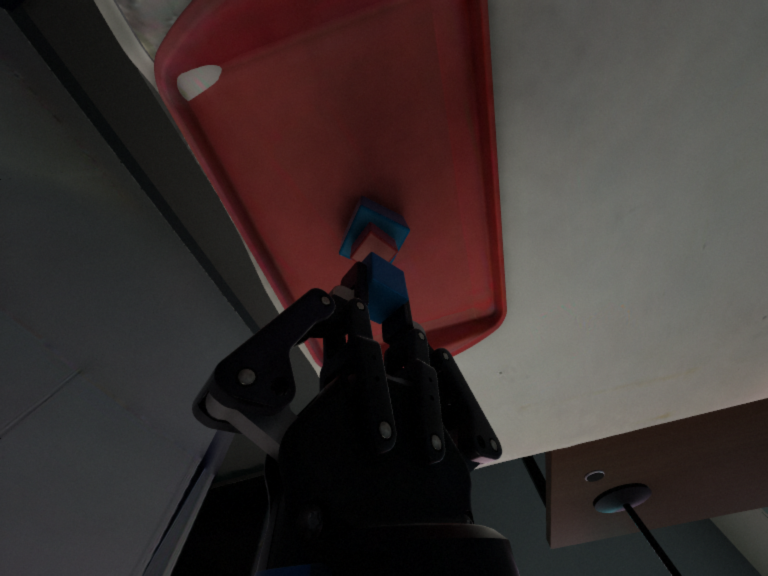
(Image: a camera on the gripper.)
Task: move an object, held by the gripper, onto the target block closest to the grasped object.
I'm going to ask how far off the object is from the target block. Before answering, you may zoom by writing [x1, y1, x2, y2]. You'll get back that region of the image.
[310, 220, 450, 360]
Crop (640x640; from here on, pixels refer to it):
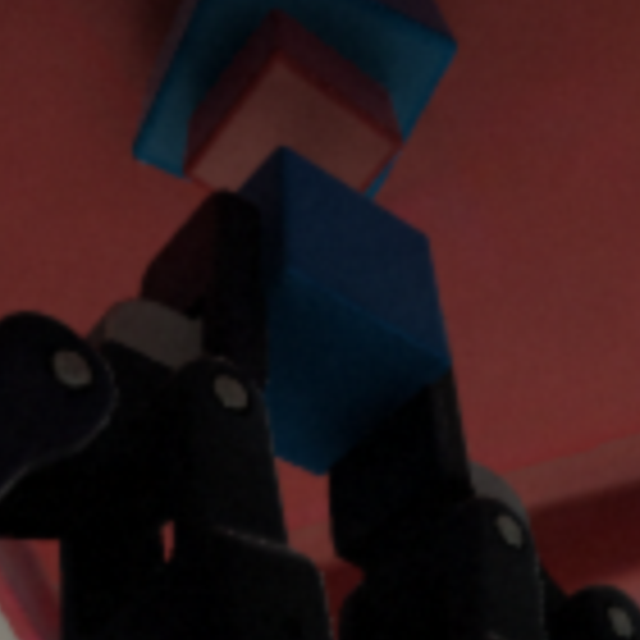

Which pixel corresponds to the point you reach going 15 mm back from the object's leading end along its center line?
(301, 315)

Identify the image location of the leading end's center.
(298, 249)

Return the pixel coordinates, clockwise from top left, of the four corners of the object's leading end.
(280, 137), (432, 234), (313, 346), (164, 264)

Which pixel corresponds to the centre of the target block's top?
(293, 159)

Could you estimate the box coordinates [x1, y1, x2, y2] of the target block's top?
[178, 47, 408, 262]

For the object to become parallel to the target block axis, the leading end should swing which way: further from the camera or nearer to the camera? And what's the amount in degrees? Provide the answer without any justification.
13° further

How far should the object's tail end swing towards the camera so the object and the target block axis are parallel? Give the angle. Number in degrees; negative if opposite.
13

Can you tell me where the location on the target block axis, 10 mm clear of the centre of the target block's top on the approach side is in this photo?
(295, 181)

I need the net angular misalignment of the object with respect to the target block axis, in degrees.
13
